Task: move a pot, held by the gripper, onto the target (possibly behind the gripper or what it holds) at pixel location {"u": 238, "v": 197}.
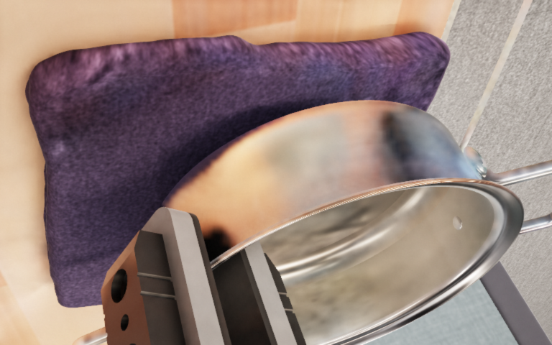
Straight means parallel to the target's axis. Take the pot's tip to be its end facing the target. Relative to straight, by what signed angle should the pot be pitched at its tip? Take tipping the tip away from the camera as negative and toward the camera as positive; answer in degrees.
-3°

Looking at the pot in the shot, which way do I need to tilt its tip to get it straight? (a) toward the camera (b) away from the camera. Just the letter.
b

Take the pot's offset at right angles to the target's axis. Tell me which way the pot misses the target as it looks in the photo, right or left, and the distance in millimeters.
Right, 16.3 millimeters

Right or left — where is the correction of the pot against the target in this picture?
Left

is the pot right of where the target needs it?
yes

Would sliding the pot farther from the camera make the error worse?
No

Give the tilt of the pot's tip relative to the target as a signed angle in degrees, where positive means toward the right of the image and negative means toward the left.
+2°

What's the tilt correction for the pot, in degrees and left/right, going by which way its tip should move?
2° left
